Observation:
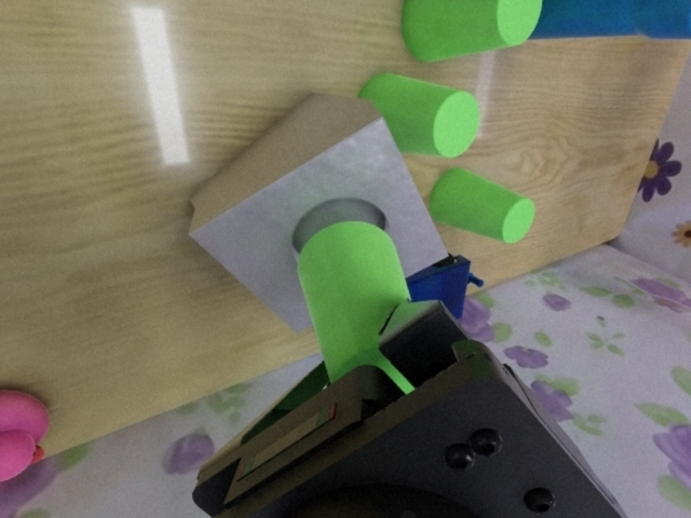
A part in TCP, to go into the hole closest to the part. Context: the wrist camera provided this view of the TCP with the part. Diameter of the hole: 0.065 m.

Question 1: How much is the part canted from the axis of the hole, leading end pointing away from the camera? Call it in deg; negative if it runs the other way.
+4.4
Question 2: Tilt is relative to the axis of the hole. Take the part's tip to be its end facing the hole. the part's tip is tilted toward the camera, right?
no
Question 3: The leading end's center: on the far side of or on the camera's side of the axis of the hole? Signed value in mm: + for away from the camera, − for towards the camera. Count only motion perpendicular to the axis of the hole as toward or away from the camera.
+3
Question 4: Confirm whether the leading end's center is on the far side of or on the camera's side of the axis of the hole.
Far side
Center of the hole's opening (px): x=341, y=241
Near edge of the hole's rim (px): x=329, y=199
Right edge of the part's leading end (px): x=396, y=251
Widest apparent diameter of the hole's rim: 101 px
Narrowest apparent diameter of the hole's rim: 80 px
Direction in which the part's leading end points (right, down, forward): [-0.17, -0.56, 0.81]
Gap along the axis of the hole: 21 mm
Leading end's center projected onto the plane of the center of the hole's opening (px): x=342, y=245
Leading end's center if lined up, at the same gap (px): x=347, y=262
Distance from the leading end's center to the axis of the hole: 3 mm
